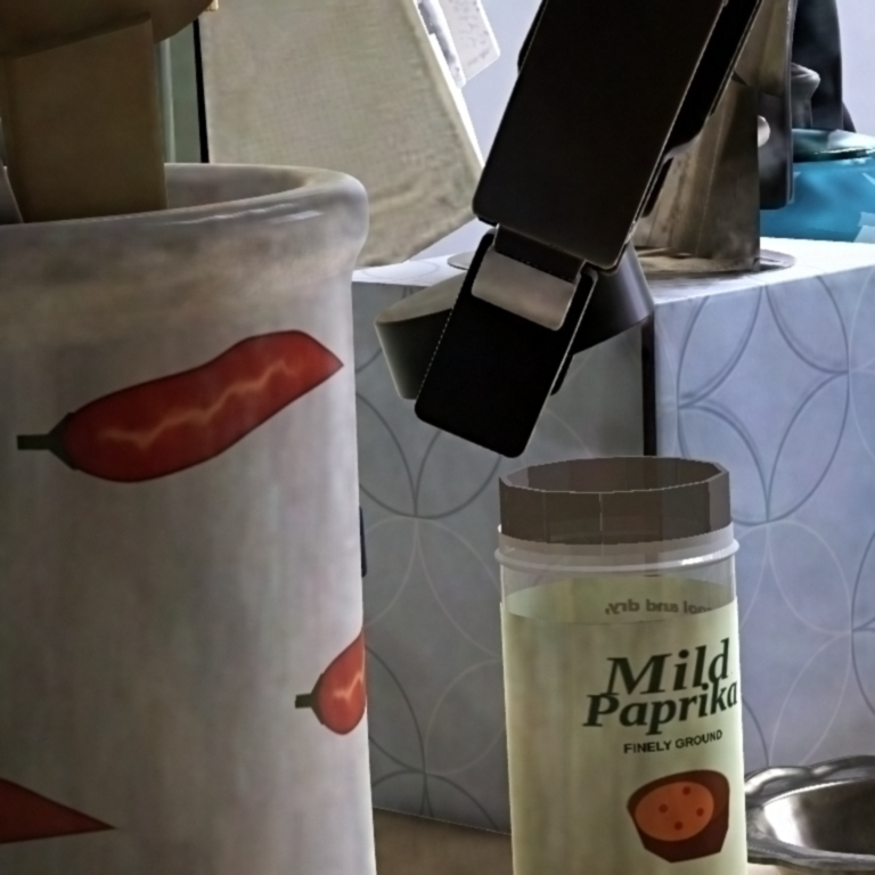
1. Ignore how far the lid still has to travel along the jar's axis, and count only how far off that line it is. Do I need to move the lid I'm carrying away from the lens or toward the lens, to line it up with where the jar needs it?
I need to move it away from the lens.

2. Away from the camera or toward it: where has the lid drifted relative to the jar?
Toward it

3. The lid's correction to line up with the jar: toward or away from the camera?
Away

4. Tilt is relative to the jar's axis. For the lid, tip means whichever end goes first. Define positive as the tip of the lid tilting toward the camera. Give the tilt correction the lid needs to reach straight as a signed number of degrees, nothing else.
2

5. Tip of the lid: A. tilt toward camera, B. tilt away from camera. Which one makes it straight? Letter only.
A

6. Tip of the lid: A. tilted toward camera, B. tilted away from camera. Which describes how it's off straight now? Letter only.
B

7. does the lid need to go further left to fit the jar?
no

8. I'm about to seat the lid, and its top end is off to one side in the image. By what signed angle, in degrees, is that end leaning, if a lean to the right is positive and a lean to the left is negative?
-17°

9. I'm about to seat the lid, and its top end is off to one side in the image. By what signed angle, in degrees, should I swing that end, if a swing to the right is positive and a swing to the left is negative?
17°
